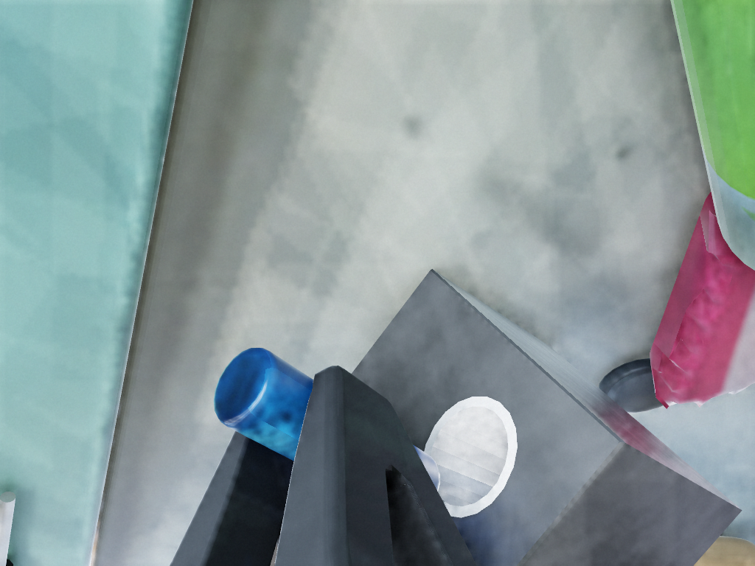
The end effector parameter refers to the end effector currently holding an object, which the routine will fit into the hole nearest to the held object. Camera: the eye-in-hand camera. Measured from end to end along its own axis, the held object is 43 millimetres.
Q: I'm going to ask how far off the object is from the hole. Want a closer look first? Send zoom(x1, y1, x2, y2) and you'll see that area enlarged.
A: zoom(190, 136, 620, 566)
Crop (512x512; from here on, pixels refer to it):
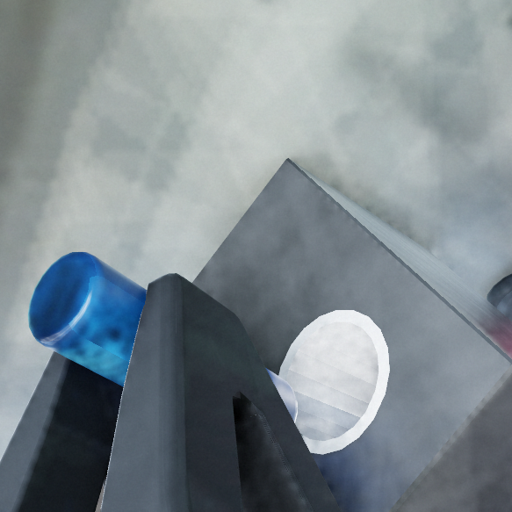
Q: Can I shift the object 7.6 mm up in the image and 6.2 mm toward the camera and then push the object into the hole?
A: Not yet. Tilt the object's back end 6° down in the image and 7° away from the camera, pivoting on its leading end. Then make that move, and push it straight in.
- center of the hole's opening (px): (329, 379)
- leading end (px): (269, 416)
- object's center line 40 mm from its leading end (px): (73, 307)
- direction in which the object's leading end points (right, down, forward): [0.55, 0.48, 0.68]
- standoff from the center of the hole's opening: 2.0 mm
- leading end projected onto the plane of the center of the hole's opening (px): (278, 420)
